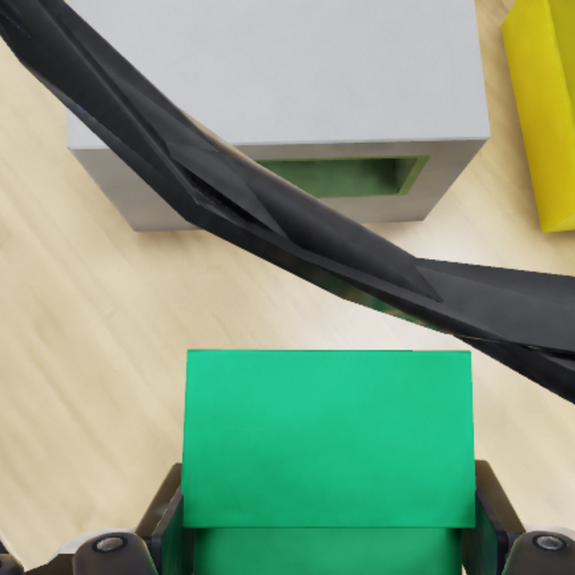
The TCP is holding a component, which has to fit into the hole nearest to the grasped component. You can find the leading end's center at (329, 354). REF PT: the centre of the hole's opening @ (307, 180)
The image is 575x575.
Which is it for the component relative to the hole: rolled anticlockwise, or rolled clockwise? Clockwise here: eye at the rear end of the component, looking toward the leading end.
anticlockwise

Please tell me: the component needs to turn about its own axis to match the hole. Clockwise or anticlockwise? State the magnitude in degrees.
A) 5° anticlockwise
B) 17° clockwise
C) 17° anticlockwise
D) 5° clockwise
D

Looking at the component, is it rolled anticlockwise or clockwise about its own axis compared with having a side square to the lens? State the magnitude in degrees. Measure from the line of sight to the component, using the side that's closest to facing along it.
0°

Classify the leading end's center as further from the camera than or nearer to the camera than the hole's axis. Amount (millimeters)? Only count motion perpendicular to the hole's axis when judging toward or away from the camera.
32.8 mm nearer

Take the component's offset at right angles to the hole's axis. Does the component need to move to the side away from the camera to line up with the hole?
Yes

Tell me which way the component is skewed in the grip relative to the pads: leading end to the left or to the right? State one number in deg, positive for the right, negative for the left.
0

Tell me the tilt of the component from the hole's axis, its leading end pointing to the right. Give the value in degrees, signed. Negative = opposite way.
4

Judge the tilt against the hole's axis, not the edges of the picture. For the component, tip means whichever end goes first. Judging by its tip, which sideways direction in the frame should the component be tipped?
Left

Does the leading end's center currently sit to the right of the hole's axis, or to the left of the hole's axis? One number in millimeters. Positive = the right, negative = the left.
2.9

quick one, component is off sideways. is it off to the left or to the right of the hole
to the right

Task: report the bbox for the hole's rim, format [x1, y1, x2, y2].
[198, 157, 418, 200]

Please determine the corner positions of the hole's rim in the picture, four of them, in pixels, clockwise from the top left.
(198, 163), (418, 157), (397, 193), (209, 200)

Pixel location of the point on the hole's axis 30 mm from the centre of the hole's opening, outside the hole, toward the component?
(313, 273)

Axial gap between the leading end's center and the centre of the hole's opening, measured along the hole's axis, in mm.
57.3 mm

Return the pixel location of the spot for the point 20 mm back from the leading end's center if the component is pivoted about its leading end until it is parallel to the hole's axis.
(335, 437)

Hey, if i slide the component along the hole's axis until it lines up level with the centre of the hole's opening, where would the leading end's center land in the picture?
(314, 135)
